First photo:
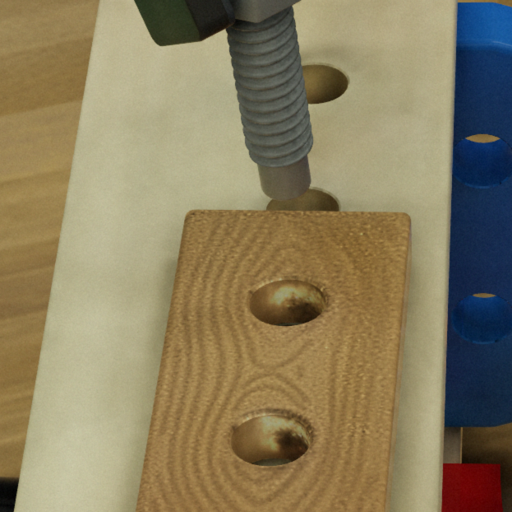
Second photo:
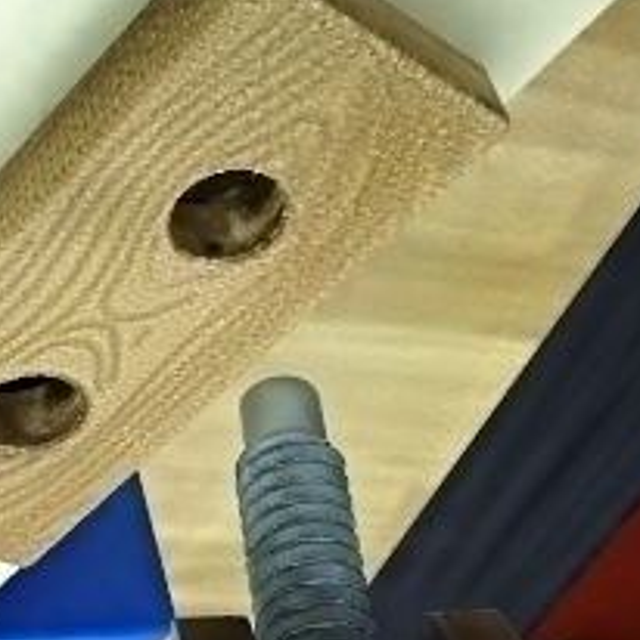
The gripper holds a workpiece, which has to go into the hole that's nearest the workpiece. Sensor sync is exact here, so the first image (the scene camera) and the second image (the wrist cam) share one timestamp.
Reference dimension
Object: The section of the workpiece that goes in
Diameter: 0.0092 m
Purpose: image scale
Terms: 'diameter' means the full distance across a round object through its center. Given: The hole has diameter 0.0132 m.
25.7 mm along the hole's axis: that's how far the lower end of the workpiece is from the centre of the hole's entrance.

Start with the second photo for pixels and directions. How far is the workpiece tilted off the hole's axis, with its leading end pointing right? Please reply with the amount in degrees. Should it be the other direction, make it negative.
7
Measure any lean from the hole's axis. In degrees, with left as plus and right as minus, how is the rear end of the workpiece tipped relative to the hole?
+7°
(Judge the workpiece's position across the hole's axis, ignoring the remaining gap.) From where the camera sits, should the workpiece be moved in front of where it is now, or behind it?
in front
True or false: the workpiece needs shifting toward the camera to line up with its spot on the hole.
True
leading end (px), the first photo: (286, 185)
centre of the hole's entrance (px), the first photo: (287, 300)
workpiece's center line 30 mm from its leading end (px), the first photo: (263, 46)
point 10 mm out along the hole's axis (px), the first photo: (285, 254)
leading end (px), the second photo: (278, 399)
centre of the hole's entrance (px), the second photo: (228, 218)
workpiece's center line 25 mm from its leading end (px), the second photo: (309, 597)
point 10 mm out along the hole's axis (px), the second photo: (248, 280)
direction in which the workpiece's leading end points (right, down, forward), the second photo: [-0.06, -0.82, 0.57]
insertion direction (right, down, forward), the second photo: [-0.17, -0.79, 0.58]
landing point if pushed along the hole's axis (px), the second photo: (224, 231)
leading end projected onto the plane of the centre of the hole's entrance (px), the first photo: (292, 307)
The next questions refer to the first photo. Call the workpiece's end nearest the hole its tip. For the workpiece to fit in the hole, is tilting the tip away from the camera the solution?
No
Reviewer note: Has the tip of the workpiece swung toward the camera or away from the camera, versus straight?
The tip has swung 5° away from the camera.
